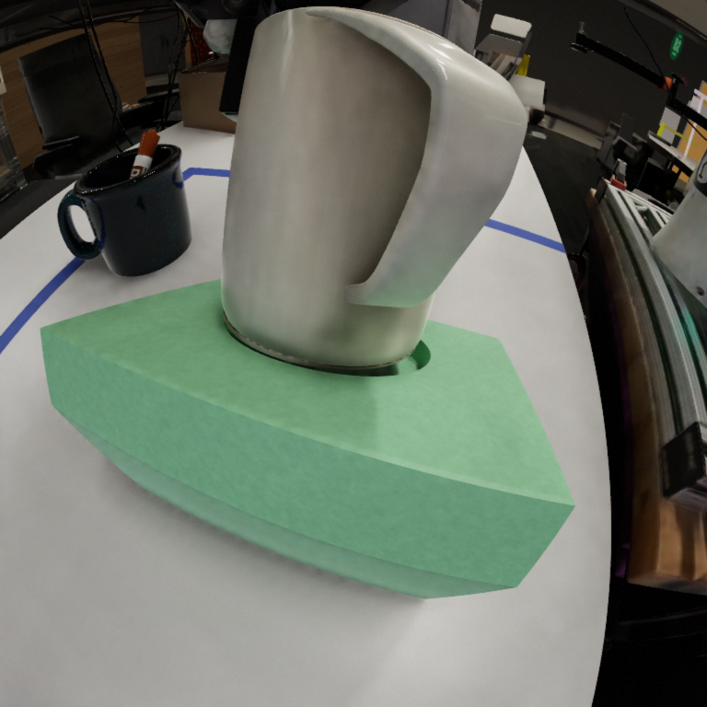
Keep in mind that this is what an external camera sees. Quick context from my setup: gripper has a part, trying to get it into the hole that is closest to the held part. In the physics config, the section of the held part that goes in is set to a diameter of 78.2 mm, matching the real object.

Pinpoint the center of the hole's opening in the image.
[329, 330]
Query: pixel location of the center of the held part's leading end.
[322, 319]
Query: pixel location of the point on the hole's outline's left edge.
[229, 313]
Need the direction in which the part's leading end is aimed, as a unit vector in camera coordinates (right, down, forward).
[-0.18, 0.87, 0.45]
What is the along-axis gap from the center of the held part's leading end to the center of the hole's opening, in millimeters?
4.6 mm
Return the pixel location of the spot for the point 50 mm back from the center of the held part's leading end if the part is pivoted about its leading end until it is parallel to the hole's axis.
[345, 191]
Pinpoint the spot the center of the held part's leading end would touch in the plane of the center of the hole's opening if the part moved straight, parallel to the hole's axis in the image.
[320, 330]
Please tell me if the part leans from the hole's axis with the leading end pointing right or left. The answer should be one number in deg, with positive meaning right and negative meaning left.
0
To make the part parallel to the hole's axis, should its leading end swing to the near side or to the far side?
near side
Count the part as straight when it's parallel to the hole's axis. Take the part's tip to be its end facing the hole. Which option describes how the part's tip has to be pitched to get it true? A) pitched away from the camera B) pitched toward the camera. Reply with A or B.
B
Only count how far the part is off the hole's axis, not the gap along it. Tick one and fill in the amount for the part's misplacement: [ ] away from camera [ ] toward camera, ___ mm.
Toward camera, 2.6 mm
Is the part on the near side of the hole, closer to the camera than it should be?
Yes
